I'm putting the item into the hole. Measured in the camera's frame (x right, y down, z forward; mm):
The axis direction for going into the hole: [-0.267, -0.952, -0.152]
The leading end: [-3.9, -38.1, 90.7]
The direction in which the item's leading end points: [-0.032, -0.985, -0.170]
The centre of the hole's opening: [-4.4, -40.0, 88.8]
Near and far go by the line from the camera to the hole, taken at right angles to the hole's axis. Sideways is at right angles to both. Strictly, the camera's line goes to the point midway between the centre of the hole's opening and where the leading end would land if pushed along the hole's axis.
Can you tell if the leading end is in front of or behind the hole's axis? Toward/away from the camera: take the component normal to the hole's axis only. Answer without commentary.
Behind

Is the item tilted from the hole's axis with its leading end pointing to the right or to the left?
Right

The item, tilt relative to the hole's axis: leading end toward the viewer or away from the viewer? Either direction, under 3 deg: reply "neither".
neither
